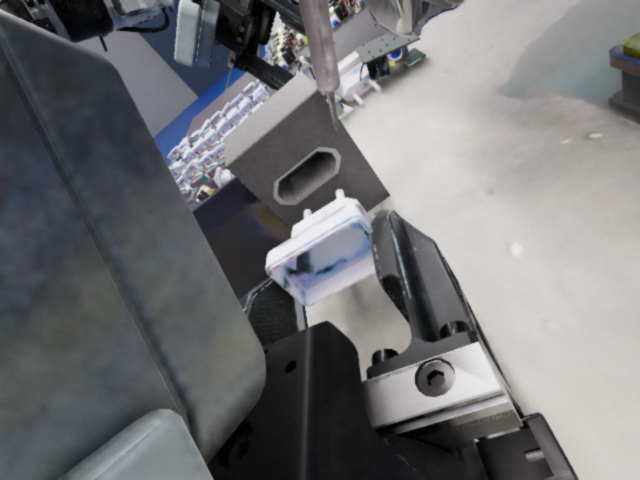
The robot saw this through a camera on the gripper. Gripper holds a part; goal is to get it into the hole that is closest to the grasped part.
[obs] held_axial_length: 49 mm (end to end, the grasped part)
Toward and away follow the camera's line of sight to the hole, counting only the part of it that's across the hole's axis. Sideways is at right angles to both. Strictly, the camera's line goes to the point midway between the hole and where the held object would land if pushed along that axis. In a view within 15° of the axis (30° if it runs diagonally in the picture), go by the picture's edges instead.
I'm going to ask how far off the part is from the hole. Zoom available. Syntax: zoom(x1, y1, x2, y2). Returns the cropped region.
zoom(230, 120, 400, 290)
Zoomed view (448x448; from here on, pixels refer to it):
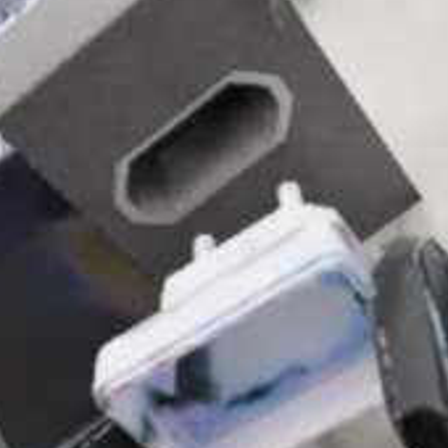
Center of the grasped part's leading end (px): (245, 213)
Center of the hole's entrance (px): (202, 151)
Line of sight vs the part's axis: 31°
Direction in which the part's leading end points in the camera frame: [-0.05, -0.61, 0.79]
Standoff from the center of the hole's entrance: 24 mm
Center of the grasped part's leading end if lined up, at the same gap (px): (227, 206)
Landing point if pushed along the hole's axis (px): (219, 157)
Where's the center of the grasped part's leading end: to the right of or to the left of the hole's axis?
Right
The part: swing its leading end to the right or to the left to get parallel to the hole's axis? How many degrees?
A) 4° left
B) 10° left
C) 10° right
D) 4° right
B
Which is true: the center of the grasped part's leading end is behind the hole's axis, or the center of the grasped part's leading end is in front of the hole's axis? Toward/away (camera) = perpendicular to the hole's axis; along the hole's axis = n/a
Behind
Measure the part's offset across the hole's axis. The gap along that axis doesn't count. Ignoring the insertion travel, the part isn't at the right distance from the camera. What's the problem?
It's too far from the camera.
